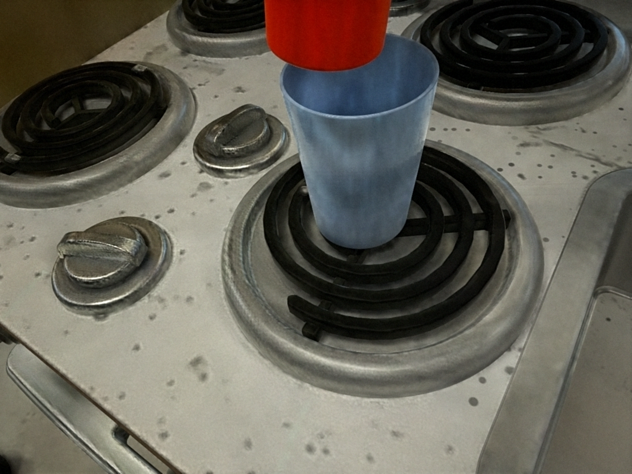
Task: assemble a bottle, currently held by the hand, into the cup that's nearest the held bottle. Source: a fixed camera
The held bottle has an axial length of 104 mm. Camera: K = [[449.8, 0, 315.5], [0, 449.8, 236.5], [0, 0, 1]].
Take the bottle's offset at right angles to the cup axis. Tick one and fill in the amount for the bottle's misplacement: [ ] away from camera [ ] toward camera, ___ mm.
Toward camera, 1.8 mm
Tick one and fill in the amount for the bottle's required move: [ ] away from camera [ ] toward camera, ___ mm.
Away from camera, 1.8 mm
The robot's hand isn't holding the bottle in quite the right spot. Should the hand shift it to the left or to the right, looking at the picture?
It should shift it to the right.
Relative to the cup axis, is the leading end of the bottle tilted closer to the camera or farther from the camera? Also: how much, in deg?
0.4 degrees closer
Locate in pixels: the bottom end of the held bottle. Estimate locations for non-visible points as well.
[325, 43]
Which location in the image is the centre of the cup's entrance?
[358, 70]
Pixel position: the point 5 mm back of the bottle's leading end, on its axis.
[325, 26]
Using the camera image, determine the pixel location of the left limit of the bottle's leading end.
[266, 41]
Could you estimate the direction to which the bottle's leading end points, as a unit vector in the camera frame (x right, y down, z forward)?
[-0.04, 0.64, 0.76]
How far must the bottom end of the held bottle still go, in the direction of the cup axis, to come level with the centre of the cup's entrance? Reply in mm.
10.6 mm
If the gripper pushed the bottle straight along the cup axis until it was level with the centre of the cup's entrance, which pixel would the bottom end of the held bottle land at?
[328, 77]
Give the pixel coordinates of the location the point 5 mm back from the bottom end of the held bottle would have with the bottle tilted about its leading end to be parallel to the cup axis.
[323, 26]
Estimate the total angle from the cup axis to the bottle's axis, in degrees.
8.9
